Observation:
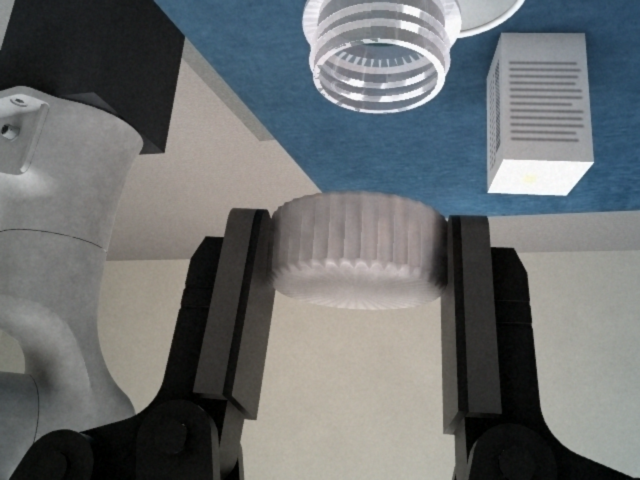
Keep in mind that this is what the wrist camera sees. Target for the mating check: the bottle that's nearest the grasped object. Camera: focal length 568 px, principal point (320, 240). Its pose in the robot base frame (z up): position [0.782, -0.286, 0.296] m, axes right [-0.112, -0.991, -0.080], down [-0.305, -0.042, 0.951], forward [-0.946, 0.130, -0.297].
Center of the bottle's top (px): (378, 80)
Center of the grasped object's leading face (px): (359, 226)
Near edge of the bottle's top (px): (381, 38)
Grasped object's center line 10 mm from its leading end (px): (356, 272)
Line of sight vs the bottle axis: 57°
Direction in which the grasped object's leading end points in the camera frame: [0.07, -0.94, 0.32]
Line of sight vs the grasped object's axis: 70°
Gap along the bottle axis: 36.6 mm
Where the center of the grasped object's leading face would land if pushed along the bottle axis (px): (368, 74)
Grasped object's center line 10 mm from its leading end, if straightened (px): (356, 272)
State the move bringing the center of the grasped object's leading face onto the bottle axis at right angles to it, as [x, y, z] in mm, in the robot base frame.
[-2.5, -2.1, 0.0]
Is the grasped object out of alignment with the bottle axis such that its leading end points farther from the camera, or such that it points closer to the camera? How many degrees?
1° farther
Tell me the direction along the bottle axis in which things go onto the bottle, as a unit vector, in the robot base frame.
[0.00, 0.00, -1.00]
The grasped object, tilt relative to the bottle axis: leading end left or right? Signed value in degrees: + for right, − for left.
-1
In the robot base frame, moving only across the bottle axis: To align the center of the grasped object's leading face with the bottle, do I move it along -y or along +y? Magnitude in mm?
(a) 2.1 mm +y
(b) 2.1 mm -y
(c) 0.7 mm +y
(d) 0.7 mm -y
b
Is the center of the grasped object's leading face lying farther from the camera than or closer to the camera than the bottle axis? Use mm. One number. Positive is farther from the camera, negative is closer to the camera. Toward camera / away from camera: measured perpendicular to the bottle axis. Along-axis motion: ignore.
-2.4
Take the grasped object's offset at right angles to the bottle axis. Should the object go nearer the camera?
No
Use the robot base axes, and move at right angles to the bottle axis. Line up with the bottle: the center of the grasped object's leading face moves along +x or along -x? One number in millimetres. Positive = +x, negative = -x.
-2.5
